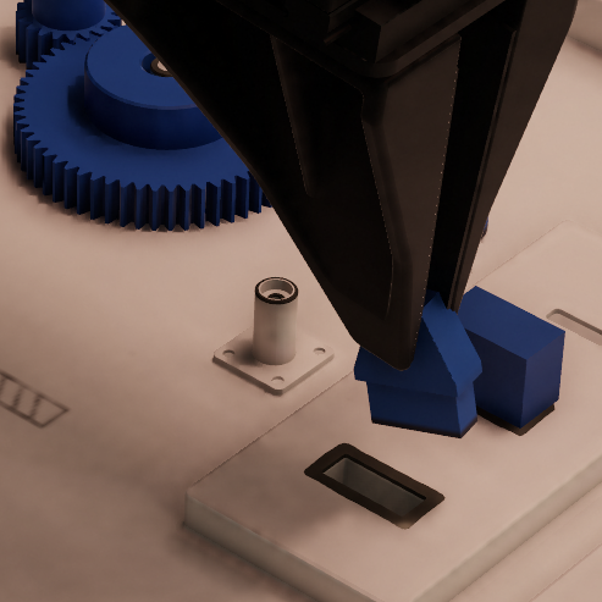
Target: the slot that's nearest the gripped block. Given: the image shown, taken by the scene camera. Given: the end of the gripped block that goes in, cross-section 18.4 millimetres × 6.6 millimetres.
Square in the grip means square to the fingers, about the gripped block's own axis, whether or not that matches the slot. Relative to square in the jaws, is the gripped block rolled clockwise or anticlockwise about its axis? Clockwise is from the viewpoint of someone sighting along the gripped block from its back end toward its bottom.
Anticlockwise

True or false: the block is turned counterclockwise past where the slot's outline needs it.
True

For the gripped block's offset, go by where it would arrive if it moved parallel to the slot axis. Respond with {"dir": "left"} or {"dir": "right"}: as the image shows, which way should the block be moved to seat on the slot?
{"dir": "left"}

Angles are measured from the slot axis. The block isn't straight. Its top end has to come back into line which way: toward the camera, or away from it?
toward

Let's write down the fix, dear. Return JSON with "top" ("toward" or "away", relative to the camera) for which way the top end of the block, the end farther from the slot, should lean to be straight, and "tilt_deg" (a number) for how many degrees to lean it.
{"top": "toward", "tilt_deg": 7}

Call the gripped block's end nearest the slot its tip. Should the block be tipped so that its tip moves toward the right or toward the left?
Its tip should move toward the left.

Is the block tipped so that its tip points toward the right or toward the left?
Its tip points toward the right.

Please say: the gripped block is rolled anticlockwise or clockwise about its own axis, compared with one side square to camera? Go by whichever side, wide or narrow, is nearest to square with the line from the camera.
Clockwise

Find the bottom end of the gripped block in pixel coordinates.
(424, 421)

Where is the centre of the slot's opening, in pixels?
(373, 484)

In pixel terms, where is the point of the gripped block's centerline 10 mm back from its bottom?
(418, 374)

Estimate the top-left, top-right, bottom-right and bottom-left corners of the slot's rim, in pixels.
(319, 471), (345, 452), (428, 497), (402, 517)

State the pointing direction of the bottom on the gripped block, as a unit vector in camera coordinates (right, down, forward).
[0.14, 0.86, 0.50]

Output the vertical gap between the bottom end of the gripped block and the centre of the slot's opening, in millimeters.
15.3 mm

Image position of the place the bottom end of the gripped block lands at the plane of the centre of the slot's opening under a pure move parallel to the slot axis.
(419, 487)

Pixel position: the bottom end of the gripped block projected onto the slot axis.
(377, 419)

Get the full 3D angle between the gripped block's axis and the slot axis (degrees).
13°
